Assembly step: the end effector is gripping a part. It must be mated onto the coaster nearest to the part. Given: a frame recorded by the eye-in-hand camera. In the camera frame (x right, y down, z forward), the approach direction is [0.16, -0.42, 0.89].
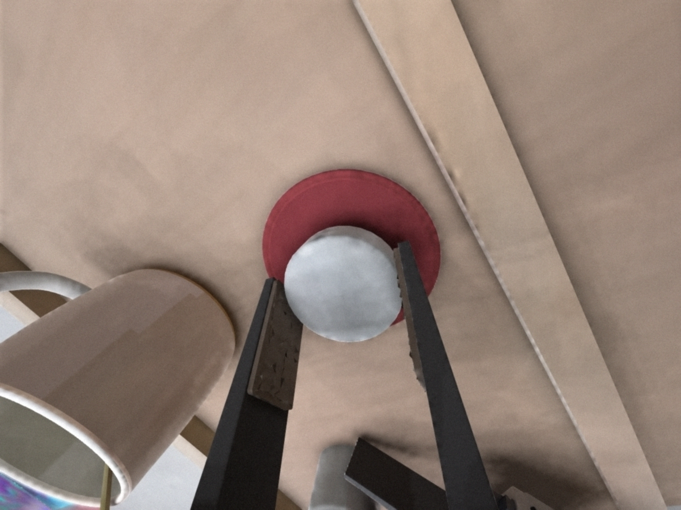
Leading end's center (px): (347,277)
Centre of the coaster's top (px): (346,262)
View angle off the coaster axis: 28°
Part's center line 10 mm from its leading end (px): (343,287)
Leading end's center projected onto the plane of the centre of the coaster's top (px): (350,266)
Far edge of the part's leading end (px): (334,318)

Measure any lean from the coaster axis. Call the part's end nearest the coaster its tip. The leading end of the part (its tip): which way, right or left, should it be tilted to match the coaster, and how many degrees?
Left, 2°
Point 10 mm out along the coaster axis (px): (343,272)

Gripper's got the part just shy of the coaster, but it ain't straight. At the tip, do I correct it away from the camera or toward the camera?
Toward

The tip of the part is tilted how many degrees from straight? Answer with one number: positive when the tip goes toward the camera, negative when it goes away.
-3°
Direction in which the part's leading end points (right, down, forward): [0.19, -0.36, 0.91]
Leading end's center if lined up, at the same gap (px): (343,273)
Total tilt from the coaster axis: 4°
